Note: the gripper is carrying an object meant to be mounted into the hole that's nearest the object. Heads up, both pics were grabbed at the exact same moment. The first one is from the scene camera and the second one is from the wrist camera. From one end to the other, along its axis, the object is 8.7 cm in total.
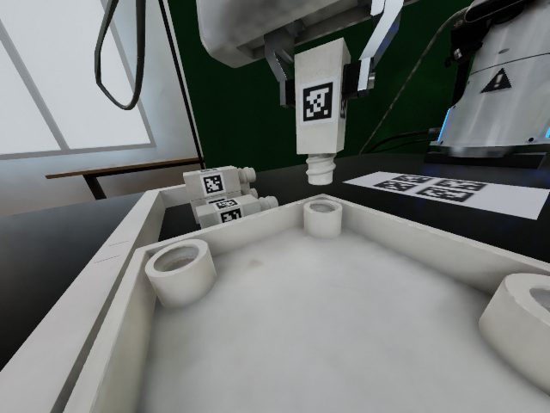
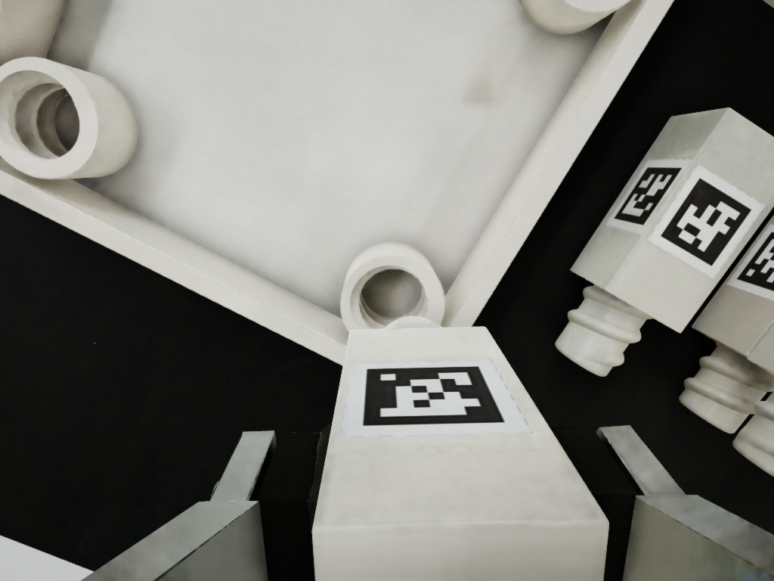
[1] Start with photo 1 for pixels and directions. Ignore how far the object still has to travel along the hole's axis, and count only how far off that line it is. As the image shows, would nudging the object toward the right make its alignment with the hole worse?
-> No
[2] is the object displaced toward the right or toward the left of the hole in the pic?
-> toward the left
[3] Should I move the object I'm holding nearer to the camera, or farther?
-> I should move it nearer.
